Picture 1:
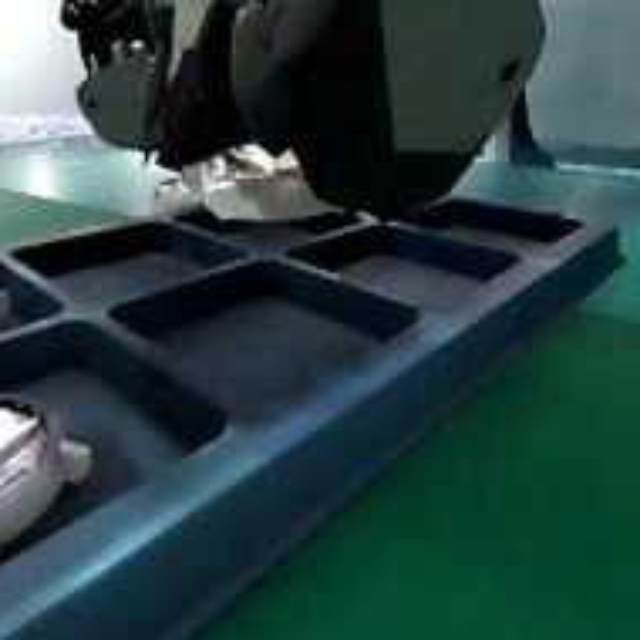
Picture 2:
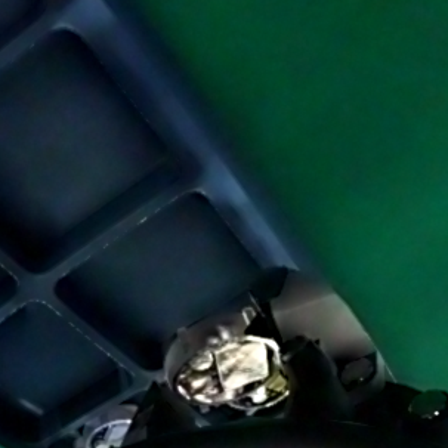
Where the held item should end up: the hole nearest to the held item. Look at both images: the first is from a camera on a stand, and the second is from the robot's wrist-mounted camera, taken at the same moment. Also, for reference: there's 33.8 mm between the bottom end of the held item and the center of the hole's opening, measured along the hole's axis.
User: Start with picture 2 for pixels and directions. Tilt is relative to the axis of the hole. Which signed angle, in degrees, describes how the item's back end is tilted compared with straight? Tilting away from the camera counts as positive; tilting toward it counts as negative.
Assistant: +8.2°

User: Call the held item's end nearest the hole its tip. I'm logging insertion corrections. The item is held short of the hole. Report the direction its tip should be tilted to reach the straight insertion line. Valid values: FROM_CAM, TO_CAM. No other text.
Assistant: FROM_CAM

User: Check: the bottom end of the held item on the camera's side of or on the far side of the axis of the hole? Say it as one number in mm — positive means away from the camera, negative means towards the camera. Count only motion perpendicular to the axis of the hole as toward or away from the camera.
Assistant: -1

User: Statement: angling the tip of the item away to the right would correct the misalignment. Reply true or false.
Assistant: true

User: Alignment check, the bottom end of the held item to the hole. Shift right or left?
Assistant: Left

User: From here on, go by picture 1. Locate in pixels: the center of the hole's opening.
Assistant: [265, 312]

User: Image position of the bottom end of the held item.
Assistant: [287, 195]

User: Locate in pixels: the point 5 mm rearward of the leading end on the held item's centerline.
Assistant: [284, 174]

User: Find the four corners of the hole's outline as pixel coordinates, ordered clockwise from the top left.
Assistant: [99, 310], [267, 257], [430, 313], [262, 410]

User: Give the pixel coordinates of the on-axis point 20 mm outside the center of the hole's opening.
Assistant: [265, 240]

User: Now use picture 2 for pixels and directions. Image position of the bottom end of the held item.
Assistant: [219, 348]

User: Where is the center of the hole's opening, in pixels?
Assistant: [170, 291]

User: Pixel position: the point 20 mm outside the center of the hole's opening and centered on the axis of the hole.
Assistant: [180, 330]

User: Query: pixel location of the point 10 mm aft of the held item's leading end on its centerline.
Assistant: [228, 374]

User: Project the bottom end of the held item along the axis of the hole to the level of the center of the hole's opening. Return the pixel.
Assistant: [198, 281]

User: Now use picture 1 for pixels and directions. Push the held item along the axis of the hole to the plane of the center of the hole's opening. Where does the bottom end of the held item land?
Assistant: [285, 328]

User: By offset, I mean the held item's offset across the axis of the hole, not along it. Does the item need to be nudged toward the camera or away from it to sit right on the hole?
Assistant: Away from it

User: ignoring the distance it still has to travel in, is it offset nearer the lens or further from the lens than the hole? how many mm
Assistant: nearer the lens, 9 mm

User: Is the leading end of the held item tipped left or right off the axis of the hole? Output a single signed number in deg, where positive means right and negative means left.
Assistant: 6.6

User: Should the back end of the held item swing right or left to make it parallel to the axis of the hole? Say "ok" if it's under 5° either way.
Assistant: Right
